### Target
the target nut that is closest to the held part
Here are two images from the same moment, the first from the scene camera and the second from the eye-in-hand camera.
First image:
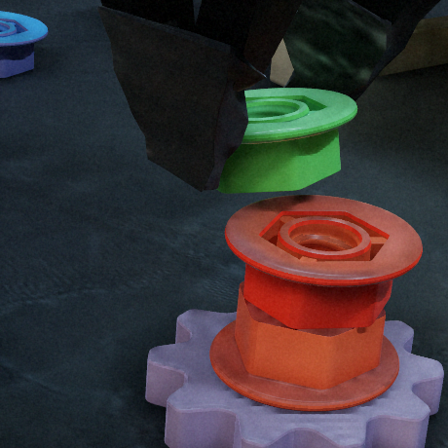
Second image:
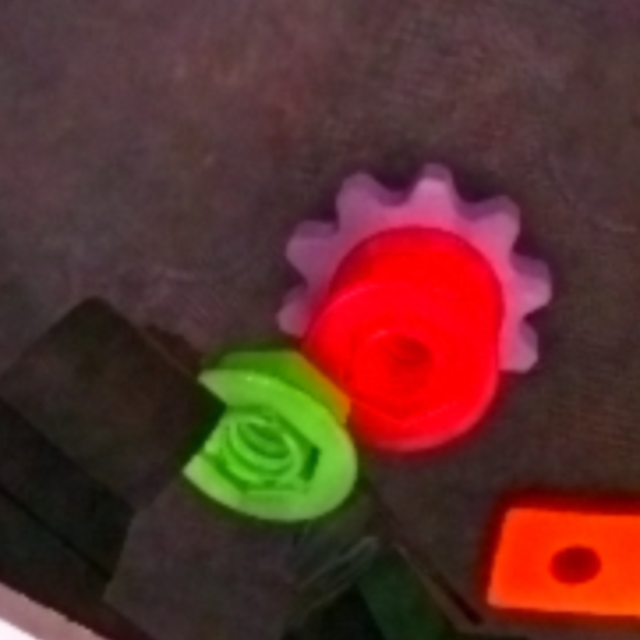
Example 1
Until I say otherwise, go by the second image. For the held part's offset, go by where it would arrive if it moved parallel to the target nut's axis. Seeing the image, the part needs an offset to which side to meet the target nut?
The right
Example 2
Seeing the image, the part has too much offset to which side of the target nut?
The left
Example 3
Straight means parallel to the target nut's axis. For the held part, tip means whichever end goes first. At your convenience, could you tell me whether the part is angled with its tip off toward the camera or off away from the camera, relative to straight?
Toward
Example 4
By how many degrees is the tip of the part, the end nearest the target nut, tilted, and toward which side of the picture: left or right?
4.3° to the right
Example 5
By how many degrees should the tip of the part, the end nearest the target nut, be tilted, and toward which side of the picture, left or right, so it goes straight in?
4.3° to the left
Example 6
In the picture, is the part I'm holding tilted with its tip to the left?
No
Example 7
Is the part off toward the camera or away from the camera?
away from the camera
